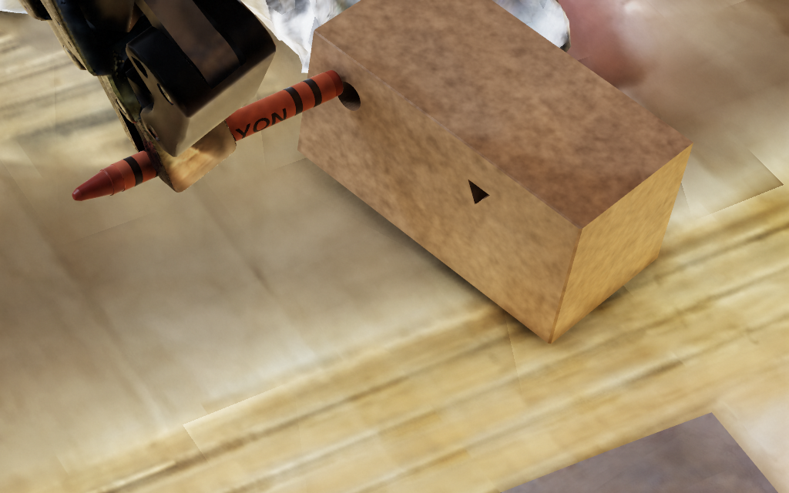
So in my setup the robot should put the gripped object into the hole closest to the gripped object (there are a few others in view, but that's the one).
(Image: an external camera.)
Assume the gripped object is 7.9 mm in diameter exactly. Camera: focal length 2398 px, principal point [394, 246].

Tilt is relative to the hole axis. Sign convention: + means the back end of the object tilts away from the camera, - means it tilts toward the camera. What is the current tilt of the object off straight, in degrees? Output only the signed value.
+6

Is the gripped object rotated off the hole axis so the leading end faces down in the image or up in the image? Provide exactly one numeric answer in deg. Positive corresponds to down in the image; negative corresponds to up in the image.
+9
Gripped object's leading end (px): [336, 81]
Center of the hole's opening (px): [348, 96]
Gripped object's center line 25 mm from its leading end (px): [263, 113]
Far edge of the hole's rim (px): [340, 101]
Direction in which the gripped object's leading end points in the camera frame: [0.79, -0.39, 0.47]
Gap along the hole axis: 1.8 mm
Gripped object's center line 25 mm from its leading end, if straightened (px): [274, 123]
